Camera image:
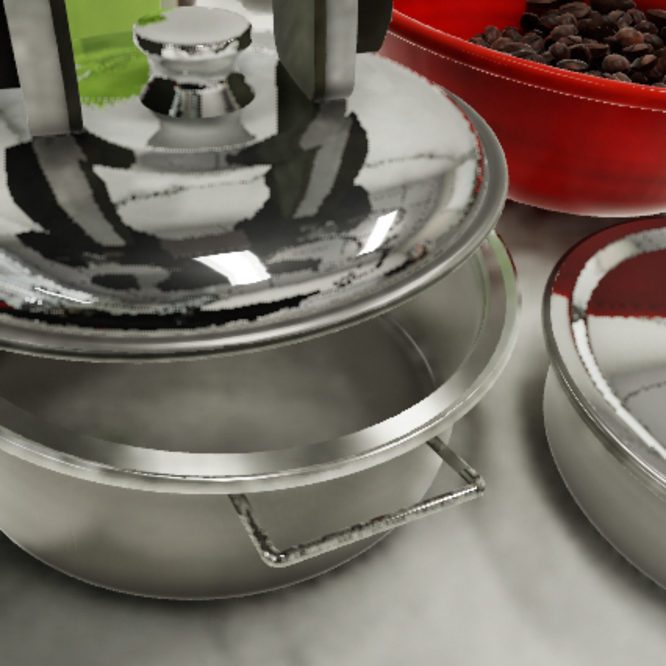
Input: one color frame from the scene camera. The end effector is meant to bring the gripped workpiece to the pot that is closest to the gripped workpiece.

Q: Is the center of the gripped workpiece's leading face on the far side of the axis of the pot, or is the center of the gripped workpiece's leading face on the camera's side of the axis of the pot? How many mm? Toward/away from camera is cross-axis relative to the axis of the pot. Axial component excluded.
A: 4.9 mm to the camera's side

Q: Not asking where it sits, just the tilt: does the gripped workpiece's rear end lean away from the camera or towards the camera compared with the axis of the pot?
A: Away

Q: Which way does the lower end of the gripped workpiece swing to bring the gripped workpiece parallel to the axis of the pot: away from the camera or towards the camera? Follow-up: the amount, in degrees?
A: 2° away
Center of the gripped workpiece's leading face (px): [203, 162]
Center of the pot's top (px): [235, 252]
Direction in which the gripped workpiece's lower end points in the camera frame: [-0.10, 0.87, 0.49]
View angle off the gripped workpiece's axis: 61°
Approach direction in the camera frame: [-0.21, 0.85, 0.48]
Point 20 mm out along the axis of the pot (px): [243, 152]
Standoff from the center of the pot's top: 20.5 mm
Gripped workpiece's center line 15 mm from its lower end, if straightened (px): [208, 75]
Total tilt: 6°
